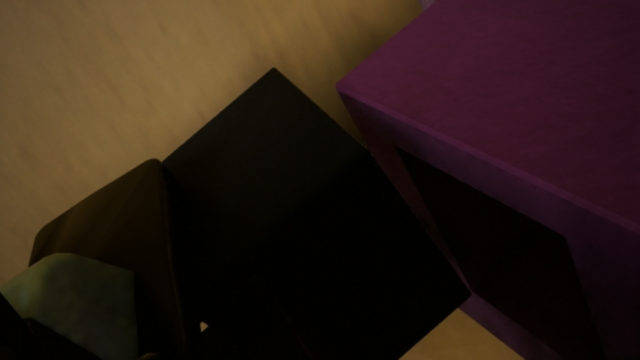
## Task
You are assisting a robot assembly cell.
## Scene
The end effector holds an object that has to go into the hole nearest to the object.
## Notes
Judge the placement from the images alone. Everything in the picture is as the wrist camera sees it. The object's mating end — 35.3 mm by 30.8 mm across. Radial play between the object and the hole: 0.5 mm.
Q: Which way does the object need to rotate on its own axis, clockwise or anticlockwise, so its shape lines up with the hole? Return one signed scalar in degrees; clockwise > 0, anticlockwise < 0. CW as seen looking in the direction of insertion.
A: -1
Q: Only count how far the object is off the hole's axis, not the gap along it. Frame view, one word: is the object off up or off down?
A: up
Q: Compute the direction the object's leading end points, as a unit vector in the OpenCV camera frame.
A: [0.75, -0.66, 0.03]
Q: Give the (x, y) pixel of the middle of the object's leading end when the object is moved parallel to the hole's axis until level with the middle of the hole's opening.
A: (395, 160)
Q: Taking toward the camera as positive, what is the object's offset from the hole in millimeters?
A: -3 mm
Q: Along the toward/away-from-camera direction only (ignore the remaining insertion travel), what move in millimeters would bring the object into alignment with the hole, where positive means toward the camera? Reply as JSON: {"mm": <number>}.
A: {"mm": 3}
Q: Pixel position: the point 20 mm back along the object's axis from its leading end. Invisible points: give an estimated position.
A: (275, 265)
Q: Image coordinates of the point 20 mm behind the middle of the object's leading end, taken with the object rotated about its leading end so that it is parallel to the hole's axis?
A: (274, 265)
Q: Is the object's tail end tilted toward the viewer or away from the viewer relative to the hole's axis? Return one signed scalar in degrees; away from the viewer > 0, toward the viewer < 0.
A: 9
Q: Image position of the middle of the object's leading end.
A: (374, 179)
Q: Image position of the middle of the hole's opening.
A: (505, 269)
